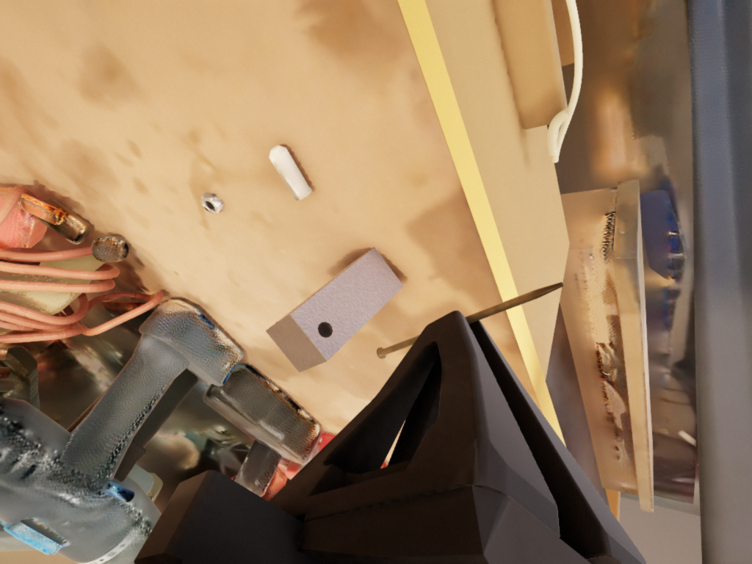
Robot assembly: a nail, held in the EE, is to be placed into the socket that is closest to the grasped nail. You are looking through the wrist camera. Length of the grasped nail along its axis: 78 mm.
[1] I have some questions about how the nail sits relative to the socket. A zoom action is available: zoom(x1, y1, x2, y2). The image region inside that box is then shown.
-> zoom(270, 280, 430, 440)
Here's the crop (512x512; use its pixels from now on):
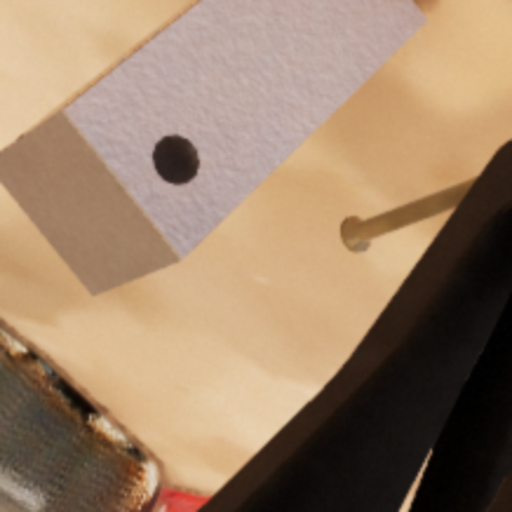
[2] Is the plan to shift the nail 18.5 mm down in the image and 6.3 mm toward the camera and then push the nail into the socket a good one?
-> Not yet. That move goes the wrong way. Tilt the nail's back end 8° toward the camera, pivoting on its leading end. Move the nail 18.5 mm up in the image and 6.3 mm toward the camera. Then guide it straight in.
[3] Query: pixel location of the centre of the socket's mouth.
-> [176, 159]
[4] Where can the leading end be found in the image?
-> [351, 236]
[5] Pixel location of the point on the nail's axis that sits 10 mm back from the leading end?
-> [404, 215]
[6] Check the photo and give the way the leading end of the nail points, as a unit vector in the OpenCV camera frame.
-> [-0.64, 0.36, 0.68]
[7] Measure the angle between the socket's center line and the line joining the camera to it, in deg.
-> 30
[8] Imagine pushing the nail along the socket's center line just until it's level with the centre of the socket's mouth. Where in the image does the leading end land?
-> [264, 267]
